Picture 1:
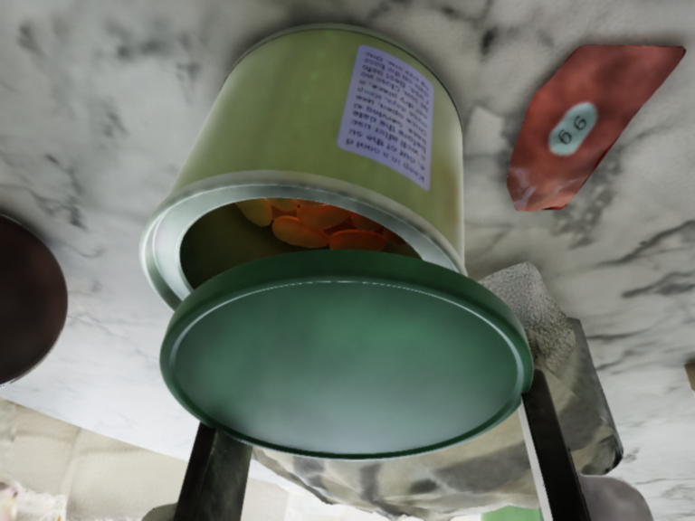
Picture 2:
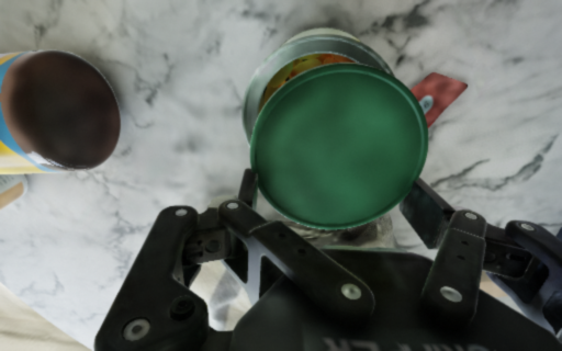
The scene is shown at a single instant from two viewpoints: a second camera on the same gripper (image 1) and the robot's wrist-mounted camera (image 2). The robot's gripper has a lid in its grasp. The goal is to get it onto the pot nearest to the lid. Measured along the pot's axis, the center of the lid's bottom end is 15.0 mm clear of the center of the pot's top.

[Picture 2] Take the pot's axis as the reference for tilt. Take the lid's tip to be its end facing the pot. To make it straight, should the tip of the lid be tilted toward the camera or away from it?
The tip should be tilted 3° toward the camera.

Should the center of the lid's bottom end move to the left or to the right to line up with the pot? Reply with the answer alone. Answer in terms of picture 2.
Left

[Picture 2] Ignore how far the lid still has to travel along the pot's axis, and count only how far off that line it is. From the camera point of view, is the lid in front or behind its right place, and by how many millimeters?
Behind, 12.6 mm

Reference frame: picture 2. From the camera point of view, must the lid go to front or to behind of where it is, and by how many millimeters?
To front, 12.6 mm
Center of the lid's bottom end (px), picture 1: [346, 370]
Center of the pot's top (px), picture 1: [302, 301]
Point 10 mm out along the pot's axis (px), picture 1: [295, 334]
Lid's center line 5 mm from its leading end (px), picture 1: [346, 388]
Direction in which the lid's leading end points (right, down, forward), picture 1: [0.02, -0.72, 0.69]
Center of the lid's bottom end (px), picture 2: [336, 153]
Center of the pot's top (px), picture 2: [317, 122]
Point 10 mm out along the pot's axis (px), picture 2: [317, 129]
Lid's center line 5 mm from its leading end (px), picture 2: [338, 157]
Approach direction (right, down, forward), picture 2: [0.11, -0.51, 0.85]
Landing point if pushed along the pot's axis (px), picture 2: [335, 142]
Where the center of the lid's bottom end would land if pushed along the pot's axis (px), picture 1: [353, 320]

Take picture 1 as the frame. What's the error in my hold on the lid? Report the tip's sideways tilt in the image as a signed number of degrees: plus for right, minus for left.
-5°

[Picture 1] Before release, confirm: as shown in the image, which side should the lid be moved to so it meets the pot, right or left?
Left

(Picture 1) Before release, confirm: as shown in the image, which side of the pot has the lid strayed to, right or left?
Right

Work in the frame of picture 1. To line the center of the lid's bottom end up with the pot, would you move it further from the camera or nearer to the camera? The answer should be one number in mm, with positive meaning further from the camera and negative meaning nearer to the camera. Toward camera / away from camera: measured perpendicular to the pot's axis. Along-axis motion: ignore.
-5.3

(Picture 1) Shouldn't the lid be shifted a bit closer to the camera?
Yes
